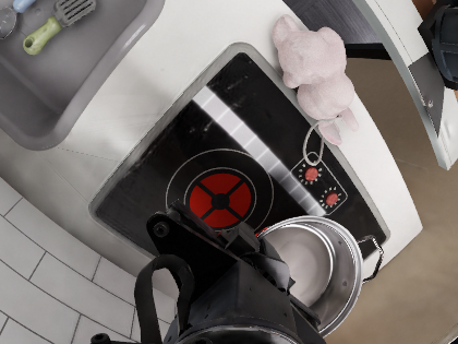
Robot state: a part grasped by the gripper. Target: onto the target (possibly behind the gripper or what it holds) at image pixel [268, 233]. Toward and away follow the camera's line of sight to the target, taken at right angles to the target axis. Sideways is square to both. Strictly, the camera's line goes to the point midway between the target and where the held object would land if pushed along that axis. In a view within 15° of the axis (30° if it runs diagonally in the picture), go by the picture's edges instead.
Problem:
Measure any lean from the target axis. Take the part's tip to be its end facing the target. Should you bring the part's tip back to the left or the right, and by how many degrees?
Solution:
The right, 9°
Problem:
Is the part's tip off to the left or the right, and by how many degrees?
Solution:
The left, 9°
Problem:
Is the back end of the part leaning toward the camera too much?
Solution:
Yes
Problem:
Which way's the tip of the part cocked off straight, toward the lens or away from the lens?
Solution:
Away
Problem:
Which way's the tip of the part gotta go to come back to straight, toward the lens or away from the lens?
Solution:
Toward
